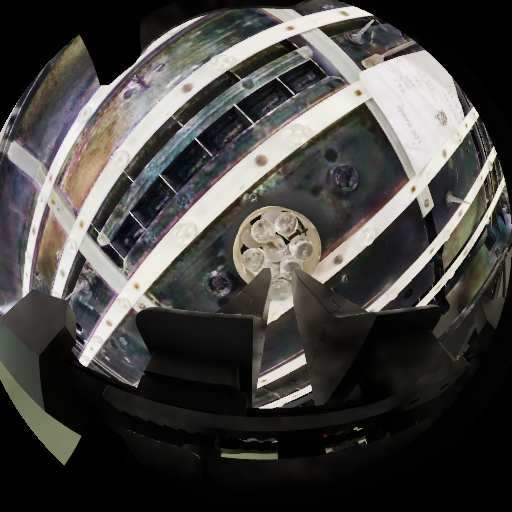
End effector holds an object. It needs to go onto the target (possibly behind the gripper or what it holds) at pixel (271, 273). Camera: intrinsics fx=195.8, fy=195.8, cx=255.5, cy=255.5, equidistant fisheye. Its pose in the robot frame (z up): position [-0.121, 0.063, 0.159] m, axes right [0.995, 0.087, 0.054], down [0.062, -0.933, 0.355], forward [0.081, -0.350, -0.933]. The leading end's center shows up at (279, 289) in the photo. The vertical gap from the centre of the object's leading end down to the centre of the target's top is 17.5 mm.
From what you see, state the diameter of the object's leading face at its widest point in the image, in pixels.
26
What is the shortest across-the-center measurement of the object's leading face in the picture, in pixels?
21
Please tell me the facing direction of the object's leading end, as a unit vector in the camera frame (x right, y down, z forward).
[0.02, -0.41, 0.91]
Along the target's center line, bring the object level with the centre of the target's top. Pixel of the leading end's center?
(275, 276)
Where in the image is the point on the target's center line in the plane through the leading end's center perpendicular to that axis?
(274, 285)
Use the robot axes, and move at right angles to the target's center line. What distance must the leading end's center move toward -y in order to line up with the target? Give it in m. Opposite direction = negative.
-0.0027
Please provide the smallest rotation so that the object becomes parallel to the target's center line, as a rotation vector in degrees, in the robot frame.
[-4, 4, 0]
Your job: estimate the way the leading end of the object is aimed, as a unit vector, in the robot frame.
[0.07, 0.06, -1.00]
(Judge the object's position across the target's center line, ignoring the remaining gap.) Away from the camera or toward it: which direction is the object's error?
Away from the camera.
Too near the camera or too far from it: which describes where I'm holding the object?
Too far from it.
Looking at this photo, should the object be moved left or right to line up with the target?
It should be moved left.
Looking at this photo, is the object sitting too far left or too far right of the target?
It's sitting too far right.
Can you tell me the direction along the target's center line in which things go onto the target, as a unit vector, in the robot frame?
[0.00, 0.00, -1.00]
